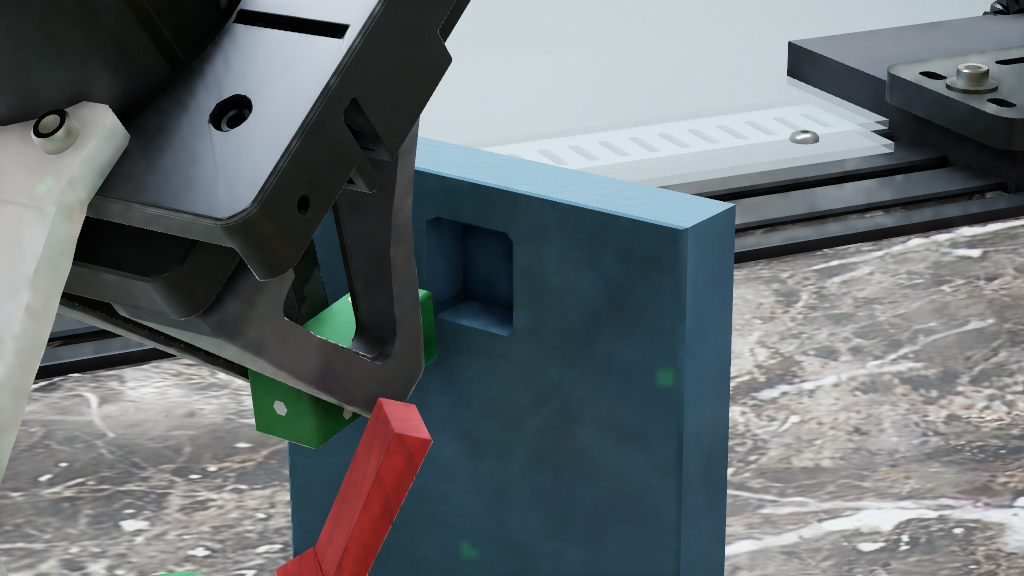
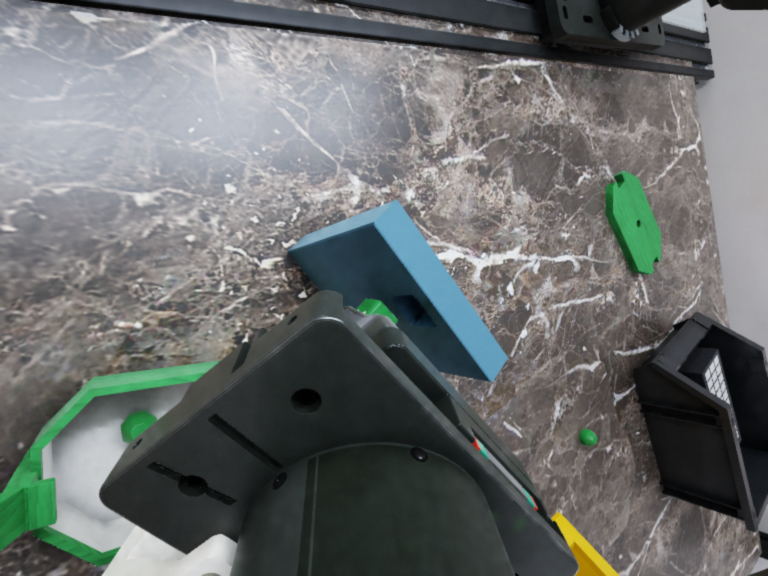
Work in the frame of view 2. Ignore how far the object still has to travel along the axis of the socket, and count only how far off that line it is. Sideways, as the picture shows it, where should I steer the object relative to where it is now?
Further right

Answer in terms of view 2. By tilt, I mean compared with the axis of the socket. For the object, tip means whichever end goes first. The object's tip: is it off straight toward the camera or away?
Toward, by 8.2°.
